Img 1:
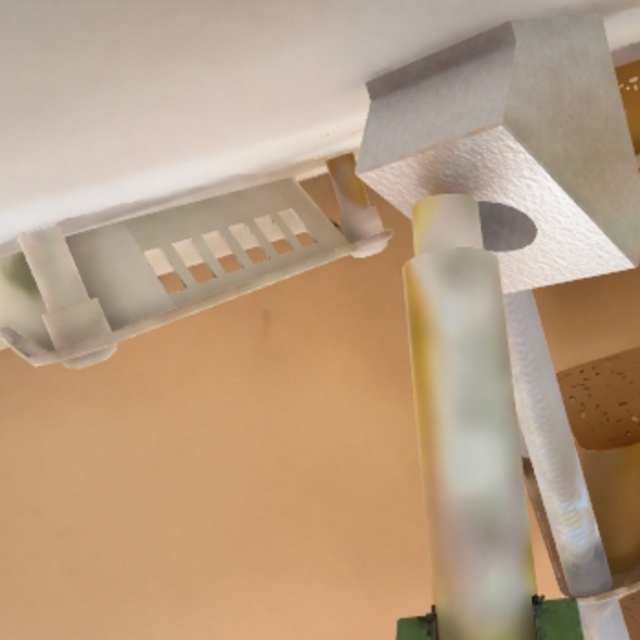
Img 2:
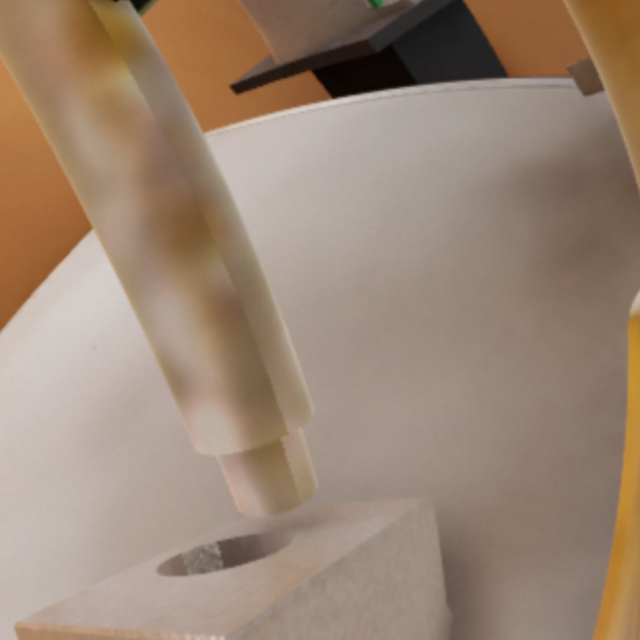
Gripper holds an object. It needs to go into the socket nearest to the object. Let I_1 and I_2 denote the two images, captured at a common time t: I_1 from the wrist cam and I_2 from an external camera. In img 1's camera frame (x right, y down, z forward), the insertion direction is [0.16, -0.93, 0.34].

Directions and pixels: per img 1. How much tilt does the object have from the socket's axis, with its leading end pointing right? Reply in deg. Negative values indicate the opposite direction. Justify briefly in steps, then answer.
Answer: Leading end at (444, 207)
50 mm back along its center line: (470, 456)
If it were straight, that would be at (400, 444)
The difference has a component of 71.1 px right
At about 5.41 px/mm, that's 71.1 / 5.41 = 13.1 mm
Its rear end leans asin(13.1 / 50) = 15° that way, so its leading end points left
So: -15
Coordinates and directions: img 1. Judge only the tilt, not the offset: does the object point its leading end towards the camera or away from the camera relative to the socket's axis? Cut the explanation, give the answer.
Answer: Towards
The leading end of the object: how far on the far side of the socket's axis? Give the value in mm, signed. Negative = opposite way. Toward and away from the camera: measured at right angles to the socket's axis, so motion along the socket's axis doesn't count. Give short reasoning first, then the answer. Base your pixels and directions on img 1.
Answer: Img 1: leading end at (444, 207), socket at (491, 227)
Img 2: leading end at (277, 495), socket at (223, 552)
Let g be the gap along the axis, d the offset away from img 1's camera, and s the offset to the right in img 1
s ≈ -10.2 mm
In img 1 it looks -2.4 mm out along the axis: 0.85 g + 0.52 d + 0.02 s = -2.4
In img 2 it looks 10.6 mm across the axis (right is positive): -0.99 d + 0.12 s = 10.6
Solving: g = 4.7 mm, d = -11.9 mm
So: -11.9
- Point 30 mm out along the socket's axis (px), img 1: (470, 355)
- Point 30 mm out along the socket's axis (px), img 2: (166, 344)
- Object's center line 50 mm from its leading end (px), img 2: (152, 189)
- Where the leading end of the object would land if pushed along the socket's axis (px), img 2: (284, 523)
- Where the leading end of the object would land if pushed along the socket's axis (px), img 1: (448, 188)
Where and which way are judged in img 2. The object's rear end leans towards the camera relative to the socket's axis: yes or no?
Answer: Yes
